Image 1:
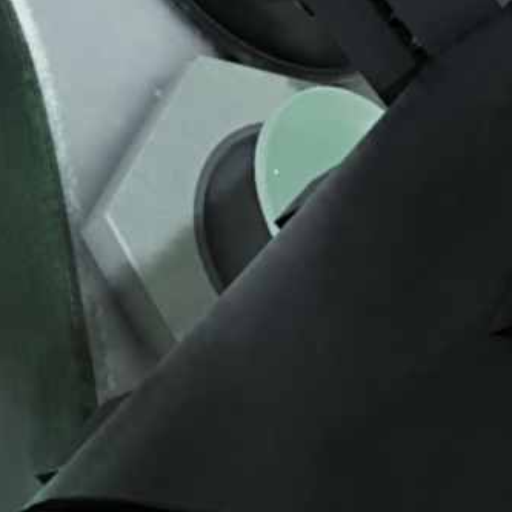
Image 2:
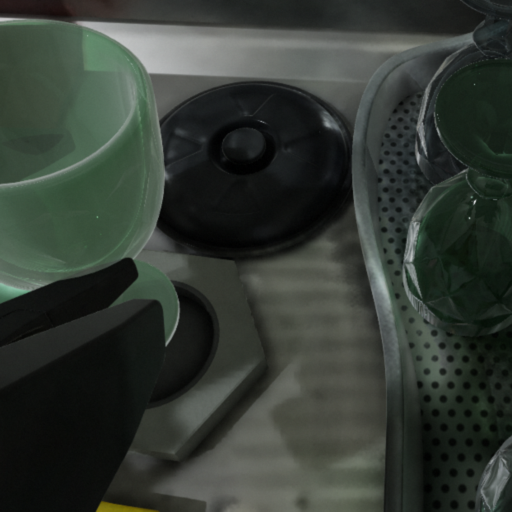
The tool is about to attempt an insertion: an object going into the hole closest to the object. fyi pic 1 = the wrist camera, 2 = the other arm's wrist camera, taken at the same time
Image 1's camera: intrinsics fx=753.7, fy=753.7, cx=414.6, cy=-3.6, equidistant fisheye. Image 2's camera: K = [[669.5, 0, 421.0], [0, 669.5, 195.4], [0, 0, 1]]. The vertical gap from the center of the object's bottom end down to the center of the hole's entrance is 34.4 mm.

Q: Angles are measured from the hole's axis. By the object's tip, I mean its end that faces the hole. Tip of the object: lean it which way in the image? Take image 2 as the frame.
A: Right
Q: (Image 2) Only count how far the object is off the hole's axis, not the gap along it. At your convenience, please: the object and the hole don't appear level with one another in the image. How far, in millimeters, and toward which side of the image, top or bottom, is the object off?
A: Toward the bottom, 1.3 mm
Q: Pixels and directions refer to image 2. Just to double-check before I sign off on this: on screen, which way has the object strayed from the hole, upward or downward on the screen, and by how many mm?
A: Downward, 1.3 mm
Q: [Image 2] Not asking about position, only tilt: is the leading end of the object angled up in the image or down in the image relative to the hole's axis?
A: Down
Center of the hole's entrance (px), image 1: (302, 235)
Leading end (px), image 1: (354, 205)
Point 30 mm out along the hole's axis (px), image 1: (367, 204)
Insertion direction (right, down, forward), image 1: [-0.69, 0.49, 0.53]
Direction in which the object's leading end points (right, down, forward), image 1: [-0.73, 0.54, 0.43]
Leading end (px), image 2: (111, 317)
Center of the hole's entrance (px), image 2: (149, 341)
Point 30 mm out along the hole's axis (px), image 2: (132, 319)
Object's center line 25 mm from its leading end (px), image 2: (100, 293)
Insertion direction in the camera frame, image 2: [-0.06, 0.55, 0.83]
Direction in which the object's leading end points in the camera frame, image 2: [-0.15, 0.61, 0.78]
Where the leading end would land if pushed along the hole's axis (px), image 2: (131, 343)
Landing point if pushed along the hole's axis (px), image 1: (279, 241)
